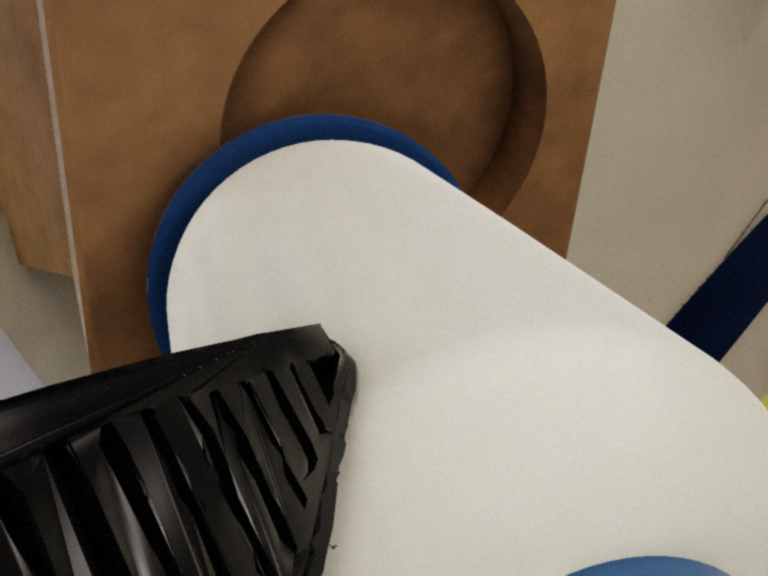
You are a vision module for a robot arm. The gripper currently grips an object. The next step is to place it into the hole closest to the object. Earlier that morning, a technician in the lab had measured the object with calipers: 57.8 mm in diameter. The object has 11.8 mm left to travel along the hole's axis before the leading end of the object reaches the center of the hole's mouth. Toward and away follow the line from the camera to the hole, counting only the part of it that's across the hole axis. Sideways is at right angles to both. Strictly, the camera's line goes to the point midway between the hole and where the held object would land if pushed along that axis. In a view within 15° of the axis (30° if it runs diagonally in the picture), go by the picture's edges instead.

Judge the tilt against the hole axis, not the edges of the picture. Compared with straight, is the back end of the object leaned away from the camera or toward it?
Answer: Toward the camera

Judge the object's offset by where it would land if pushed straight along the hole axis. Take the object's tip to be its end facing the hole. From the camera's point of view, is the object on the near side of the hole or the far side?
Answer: The far side.

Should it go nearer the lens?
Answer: Yes

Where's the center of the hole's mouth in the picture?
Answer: (393, 134)

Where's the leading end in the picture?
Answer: (319, 281)

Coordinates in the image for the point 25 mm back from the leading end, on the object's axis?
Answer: (352, 335)

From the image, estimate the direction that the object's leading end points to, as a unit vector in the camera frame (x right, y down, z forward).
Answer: [-0.26, -0.32, 0.91]

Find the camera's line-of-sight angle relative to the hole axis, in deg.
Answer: 31°

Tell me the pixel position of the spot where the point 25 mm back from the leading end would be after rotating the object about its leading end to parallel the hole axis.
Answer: (370, 364)

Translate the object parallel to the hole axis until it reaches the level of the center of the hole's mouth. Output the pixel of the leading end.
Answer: (300, 249)
